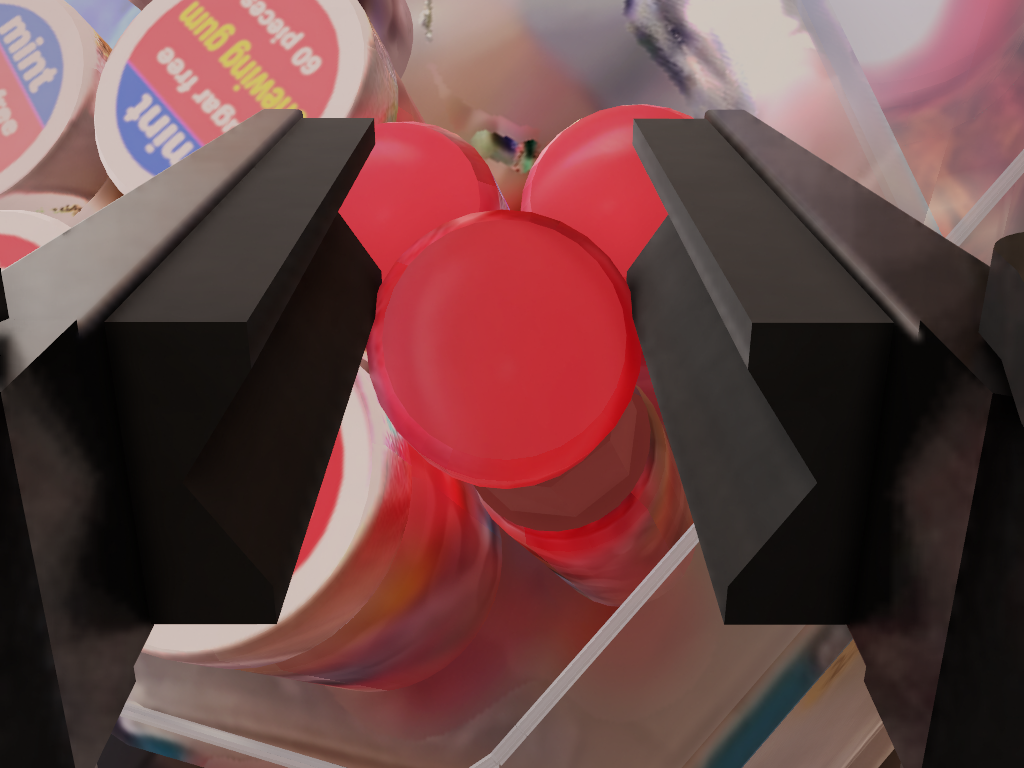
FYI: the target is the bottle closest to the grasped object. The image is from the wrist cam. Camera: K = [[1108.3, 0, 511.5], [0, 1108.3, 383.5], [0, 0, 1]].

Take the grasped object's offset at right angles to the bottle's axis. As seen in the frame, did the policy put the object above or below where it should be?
Above

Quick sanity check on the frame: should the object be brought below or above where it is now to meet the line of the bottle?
Below

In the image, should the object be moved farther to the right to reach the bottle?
Yes

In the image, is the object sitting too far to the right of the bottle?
No

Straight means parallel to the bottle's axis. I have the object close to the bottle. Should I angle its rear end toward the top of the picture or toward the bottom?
Top

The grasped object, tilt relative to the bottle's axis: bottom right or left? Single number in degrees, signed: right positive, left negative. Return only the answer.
-13

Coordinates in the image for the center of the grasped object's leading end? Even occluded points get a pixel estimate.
(504, 367)

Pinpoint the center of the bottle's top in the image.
(527, 397)

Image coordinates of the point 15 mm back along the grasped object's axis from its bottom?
(504, 345)

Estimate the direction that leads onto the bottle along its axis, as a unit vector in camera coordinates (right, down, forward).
[0.23, 0.32, 0.92]

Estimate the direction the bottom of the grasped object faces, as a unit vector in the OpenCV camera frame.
[-0.01, 0.14, 0.99]

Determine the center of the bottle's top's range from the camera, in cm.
13.8 cm

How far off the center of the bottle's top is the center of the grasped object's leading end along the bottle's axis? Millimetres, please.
6.9 mm

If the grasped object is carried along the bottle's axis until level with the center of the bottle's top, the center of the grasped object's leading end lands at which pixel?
(517, 385)

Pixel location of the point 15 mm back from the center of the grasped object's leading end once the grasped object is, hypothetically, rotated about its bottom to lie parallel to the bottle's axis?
(471, 321)

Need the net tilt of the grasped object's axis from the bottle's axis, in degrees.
17 degrees
